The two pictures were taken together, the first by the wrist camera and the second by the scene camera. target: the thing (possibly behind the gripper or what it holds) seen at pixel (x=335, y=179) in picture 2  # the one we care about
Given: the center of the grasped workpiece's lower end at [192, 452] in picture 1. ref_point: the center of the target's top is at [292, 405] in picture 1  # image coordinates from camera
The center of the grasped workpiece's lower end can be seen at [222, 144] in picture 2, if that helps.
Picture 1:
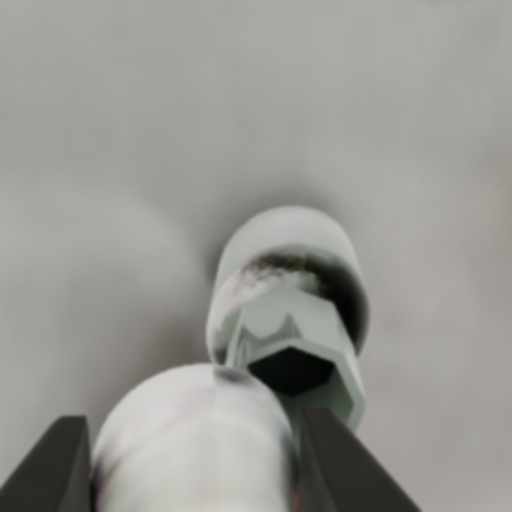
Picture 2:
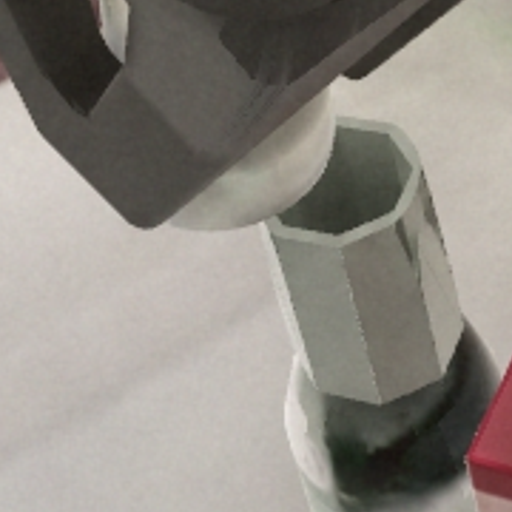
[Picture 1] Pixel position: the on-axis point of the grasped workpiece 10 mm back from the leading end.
[194, 500]

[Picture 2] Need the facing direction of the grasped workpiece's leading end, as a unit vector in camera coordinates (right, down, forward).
[0.14, 0.76, 0.64]

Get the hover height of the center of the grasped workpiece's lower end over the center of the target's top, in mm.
14.1

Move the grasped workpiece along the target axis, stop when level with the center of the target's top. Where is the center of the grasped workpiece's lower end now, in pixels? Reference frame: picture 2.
[254, 250]

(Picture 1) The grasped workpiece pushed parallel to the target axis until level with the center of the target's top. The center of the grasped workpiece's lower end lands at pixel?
[200, 406]

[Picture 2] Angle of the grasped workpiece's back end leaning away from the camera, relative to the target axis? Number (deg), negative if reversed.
-1

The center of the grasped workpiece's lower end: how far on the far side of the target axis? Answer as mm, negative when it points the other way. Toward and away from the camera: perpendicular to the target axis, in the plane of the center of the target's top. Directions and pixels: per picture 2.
-6.2

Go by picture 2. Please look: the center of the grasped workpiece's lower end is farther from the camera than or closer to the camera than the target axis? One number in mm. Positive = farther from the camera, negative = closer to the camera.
-6.2

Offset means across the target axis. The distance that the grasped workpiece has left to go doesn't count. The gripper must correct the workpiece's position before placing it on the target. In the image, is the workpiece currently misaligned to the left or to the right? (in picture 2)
To the left

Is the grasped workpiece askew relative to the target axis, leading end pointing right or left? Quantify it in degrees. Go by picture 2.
7° left

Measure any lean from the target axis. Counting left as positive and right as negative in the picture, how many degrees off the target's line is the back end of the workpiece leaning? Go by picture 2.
-7°
